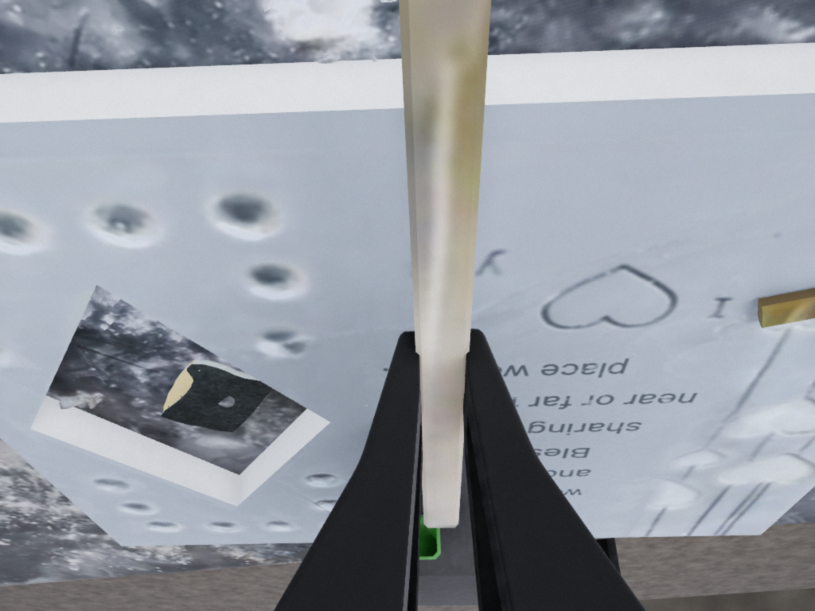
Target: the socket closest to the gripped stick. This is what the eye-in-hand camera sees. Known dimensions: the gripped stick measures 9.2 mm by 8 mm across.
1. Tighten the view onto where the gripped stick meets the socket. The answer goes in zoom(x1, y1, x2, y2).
zoom(360, 430, 520, 590)
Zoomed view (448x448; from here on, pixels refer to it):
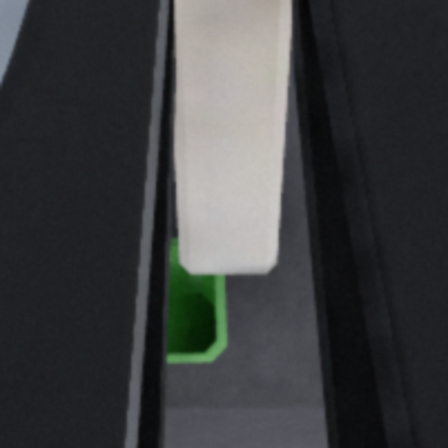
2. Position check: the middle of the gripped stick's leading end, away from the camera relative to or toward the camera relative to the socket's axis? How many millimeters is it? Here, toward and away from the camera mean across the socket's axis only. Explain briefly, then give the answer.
Leading end at (227, 232), socket at (155, 299)
Gap along the axis ≈ 12.3 mm
Pushed straight in, it lands at (226, 274)
Its miss has a component of 23.9 px away from the camera
Scale that way ≈ 9.86 px/mm
Offset = 23.9 / 9.86 = 2.4 mm
=> away, 2.4 mm
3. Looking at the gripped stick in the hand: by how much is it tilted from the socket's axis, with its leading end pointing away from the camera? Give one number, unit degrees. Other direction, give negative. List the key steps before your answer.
Leading end at (227, 232)
30 mm back along its center line: (228, 107)
If it were straight, that would be at (230, 110)
The difference has a component of 3.2 px away from the camera
At about 11.19 px/mm, that's 3.2 / 11.19 = 0.3 mm
Its rear end leans asin(0.3 / 30) = 1° that way, so its leading end points toward the camera
=> -1
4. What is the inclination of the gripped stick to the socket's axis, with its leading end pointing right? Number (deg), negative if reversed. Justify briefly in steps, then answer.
Leading end at (227, 232)
30 mm back along its center line: (228, 107)
If it were straight, that would be at (230, 110)
The difference has a component of 1.7 px left
At about 11.9 px/mm, that's 1.7 / 11.9 = 0.1 mm
Its rear end leans asin(0.1 / 30) = 0° that way
=> 0
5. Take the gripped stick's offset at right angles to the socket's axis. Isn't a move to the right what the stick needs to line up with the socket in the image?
No
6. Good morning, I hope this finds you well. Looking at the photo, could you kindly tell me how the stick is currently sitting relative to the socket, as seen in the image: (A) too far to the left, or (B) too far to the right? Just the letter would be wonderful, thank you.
B
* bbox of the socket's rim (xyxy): [95, 245, 217, 354]
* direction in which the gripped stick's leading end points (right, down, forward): [0.03, 0.58, 0.81]
